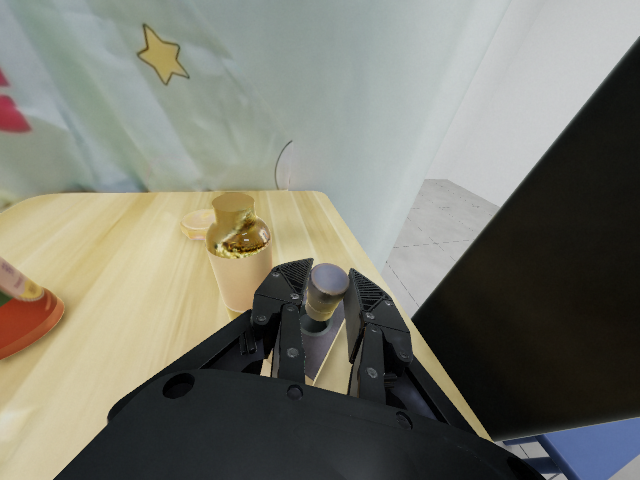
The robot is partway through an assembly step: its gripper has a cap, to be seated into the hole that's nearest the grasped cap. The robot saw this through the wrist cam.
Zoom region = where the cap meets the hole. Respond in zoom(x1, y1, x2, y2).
zoom(270, 250, 370, 350)
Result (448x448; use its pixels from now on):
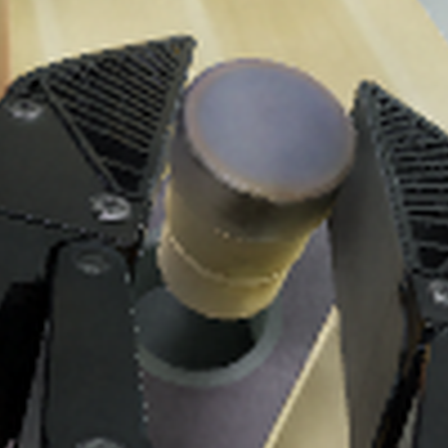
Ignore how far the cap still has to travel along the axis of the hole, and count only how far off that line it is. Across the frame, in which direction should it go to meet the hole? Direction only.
left
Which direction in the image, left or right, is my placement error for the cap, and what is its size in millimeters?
Right, 3.4 mm
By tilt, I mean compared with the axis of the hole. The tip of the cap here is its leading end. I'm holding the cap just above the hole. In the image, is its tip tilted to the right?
No
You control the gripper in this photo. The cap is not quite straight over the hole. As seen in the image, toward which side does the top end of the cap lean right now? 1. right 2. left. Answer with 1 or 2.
1
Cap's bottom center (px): (220, 260)
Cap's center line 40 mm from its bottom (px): (261, 138)
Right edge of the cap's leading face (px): (282, 276)
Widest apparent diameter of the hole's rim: 147 px
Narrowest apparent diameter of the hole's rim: 135 px
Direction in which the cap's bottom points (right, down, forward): [-0.19, 0.77, 0.61]
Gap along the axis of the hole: 16.7 mm
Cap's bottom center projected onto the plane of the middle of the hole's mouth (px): (211, 301)
